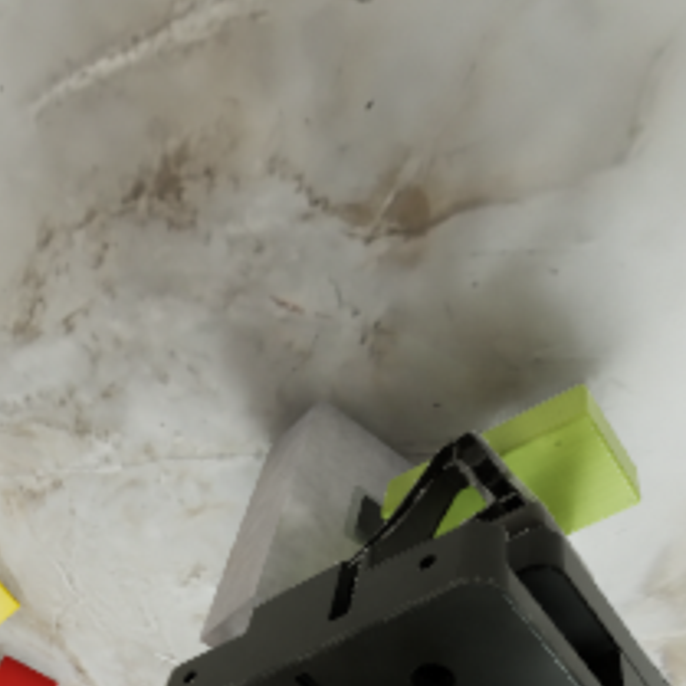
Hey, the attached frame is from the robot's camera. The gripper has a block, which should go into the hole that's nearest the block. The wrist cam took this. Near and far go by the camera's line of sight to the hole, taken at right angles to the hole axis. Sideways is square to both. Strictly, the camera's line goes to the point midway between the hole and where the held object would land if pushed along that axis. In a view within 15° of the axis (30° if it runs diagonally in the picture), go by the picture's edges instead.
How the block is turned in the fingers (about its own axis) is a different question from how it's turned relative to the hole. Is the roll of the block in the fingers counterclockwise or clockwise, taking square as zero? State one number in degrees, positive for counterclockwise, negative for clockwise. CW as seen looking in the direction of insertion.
0
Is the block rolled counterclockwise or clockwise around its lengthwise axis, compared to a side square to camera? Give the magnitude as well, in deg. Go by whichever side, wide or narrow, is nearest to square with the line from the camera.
counterclockwise, 31°
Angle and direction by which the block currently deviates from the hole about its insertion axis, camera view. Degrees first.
5° clockwise
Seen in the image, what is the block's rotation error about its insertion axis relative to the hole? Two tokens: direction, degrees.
clockwise 5
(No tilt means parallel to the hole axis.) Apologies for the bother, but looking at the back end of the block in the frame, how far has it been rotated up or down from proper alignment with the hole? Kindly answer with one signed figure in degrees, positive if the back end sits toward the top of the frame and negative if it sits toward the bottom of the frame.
-10°
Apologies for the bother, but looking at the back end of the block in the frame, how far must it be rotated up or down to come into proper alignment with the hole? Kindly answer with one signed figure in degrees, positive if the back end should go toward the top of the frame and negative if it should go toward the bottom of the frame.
+10°
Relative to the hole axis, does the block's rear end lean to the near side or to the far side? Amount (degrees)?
far side, 11°
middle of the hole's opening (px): (402, 544)
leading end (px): (415, 536)
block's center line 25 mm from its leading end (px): (496, 497)
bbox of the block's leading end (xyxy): [378, 479, 448, 592]
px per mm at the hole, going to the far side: 2.3
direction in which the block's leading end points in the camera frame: [-0.83, 0.39, 0.40]
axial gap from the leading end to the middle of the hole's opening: 4.9 mm
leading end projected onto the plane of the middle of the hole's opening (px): (403, 544)
